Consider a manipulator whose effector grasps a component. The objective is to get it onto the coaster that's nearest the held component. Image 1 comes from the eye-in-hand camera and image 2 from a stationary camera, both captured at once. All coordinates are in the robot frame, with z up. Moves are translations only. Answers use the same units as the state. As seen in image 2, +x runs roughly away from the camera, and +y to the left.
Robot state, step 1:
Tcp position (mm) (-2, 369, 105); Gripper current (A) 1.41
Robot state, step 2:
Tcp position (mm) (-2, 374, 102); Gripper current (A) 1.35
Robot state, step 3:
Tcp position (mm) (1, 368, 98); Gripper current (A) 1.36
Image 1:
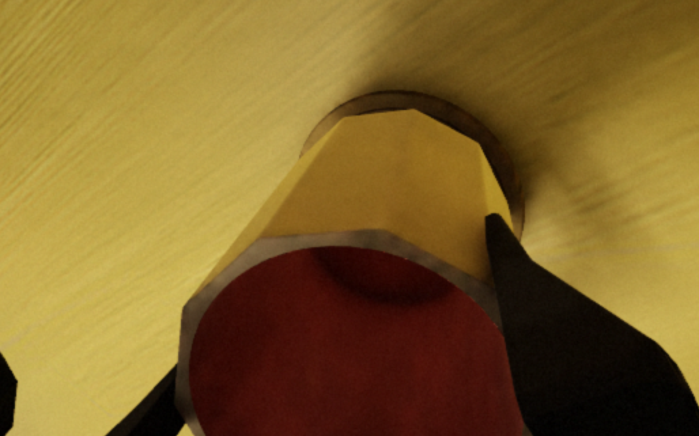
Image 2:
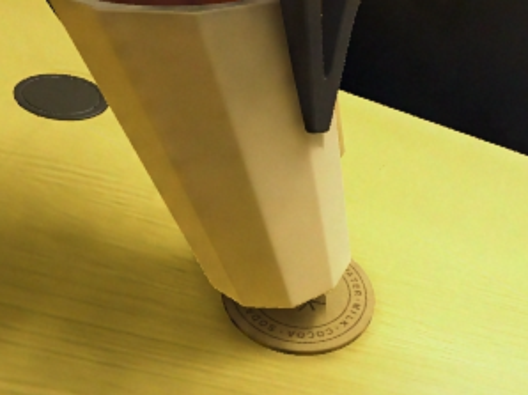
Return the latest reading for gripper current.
1.36 A
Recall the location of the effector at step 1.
(-2, 369, 105)
